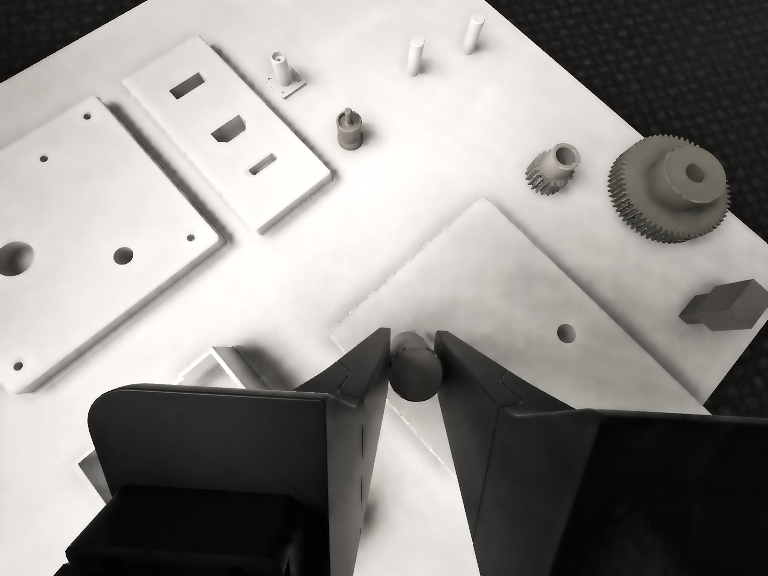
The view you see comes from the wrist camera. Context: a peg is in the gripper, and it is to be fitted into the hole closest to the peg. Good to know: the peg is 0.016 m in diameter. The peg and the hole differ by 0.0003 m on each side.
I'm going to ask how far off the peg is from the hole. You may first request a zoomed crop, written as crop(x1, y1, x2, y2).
crop(360, 290, 460, 390)
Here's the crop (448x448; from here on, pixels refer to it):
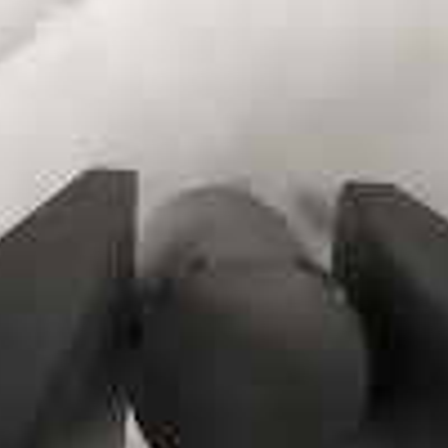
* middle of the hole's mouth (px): x=243, y=264
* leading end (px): x=213, y=266
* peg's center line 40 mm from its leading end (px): x=241, y=347
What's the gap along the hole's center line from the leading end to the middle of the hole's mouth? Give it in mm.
Hard to tell when looking along the axis: probably 0 to 16 mm. A look from the side would help.
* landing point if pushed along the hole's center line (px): x=210, y=267
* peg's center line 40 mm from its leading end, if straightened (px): x=285, y=261
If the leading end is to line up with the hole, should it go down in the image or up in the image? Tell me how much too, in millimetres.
up, 0.2 mm
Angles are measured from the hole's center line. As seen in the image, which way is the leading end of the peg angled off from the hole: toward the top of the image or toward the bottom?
top
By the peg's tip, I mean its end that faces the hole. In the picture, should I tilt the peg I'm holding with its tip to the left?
Yes
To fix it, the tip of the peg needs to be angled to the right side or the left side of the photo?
It needs to be angled to the left side.
